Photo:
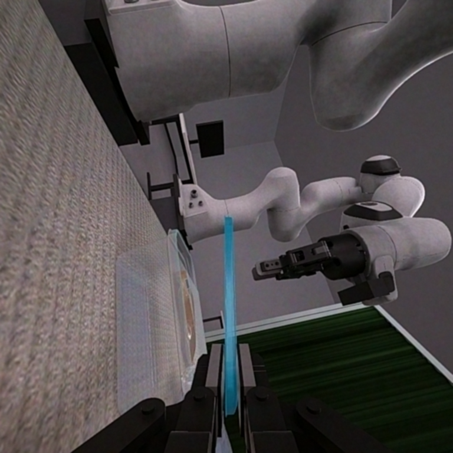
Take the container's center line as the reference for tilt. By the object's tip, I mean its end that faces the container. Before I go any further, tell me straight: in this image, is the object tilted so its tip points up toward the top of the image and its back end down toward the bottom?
Yes
